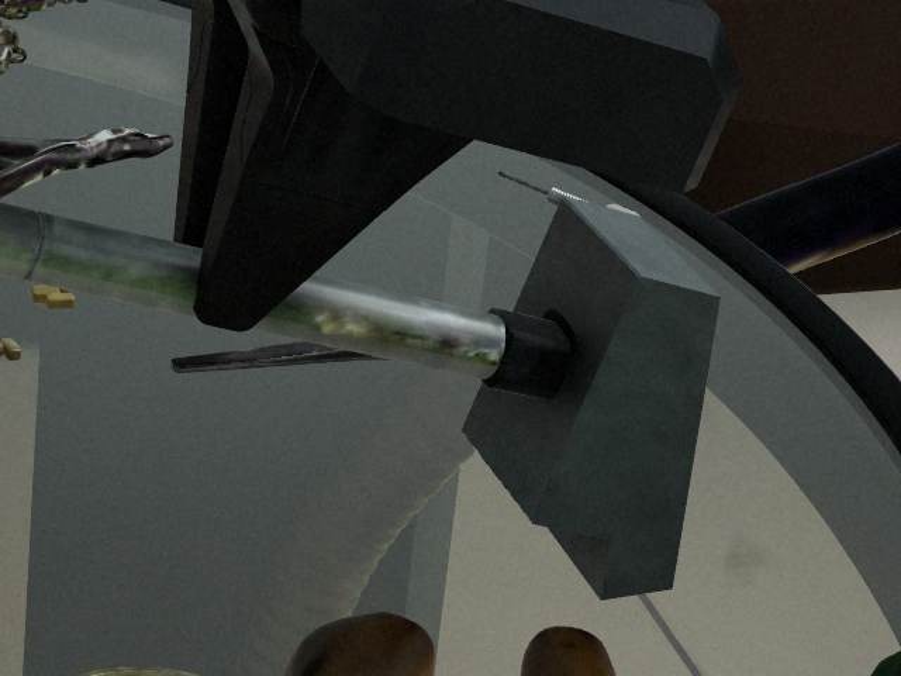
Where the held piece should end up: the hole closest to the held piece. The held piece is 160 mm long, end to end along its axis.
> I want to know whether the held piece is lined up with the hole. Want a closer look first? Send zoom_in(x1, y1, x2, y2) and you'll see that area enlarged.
zoom_in(350, 240, 710, 600)
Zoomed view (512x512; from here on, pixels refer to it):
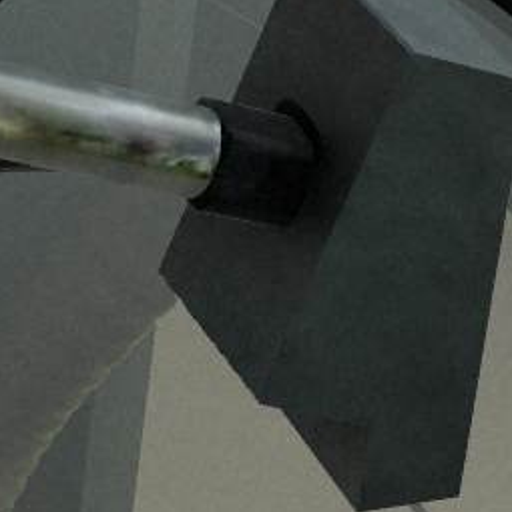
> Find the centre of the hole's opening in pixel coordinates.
(282, 166)
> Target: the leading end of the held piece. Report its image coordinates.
(288, 173)
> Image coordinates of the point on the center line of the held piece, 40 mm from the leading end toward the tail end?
(31, 116)
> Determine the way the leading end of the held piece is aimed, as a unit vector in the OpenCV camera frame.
[0.87, 0.19, 0.46]
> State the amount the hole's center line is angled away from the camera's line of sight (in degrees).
60°
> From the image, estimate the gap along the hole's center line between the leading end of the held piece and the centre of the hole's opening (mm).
2.4 mm
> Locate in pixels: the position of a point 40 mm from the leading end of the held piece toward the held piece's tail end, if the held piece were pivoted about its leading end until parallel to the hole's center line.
(34, 111)
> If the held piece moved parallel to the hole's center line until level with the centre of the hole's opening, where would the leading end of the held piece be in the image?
(303, 176)
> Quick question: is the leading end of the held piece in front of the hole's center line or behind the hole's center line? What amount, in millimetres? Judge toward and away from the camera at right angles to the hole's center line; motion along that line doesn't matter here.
In front, 6.3 mm
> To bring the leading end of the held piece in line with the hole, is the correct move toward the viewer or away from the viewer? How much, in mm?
Away, 6.3 mm
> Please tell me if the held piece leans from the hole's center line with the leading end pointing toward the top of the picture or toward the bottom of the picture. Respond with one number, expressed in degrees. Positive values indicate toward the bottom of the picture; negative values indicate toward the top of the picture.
-1
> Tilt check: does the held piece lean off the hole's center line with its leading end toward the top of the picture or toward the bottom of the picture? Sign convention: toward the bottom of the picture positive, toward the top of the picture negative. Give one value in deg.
-1
